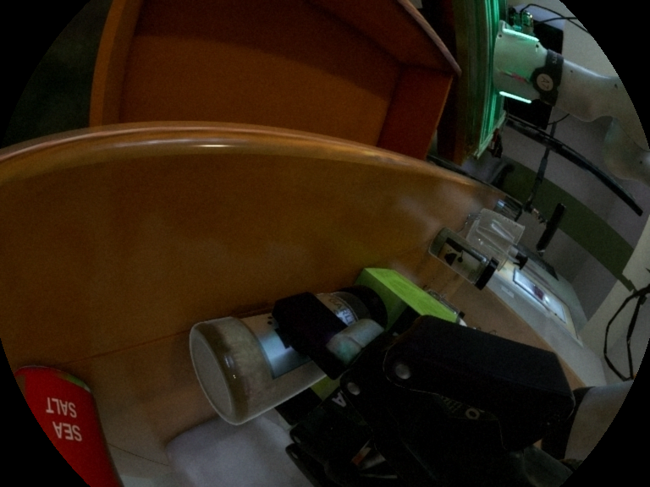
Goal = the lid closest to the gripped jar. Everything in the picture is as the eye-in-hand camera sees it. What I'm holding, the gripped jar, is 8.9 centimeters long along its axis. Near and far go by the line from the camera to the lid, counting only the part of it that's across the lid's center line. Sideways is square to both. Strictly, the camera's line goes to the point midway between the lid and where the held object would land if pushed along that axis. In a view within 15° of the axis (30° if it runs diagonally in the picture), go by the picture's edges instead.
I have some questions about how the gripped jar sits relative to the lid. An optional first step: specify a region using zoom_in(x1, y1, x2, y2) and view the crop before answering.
zoom_in(120, 160, 430, 470)
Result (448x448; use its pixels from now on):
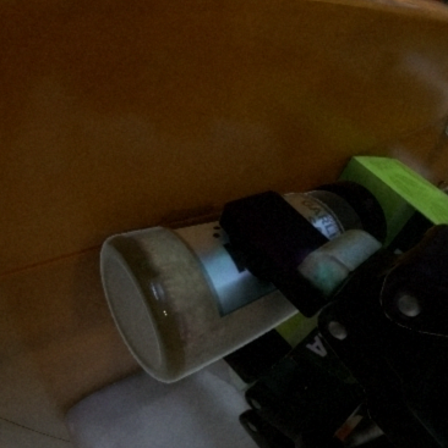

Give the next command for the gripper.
Tilt the gripped jar's rear end 6 degrees away from the camera, pivoting on its leading end. Shift the gripped jar 9 mm away from the camera. Then push it straight in.

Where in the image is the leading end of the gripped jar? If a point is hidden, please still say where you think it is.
(324, 234)

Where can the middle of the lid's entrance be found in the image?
(334, 229)

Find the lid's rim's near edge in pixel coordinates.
(366, 213)

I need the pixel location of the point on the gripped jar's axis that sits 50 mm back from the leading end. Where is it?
(236, 274)

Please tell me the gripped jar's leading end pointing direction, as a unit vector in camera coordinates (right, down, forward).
[0.63, -0.02, 0.77]

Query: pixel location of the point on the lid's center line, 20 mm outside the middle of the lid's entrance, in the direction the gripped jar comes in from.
(306, 242)

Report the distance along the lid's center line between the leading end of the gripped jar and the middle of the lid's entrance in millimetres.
17 mm

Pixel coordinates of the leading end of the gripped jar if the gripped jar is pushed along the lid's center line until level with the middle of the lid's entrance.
(347, 223)

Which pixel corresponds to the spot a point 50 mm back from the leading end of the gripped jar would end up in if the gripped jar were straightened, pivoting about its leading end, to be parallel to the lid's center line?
(228, 276)
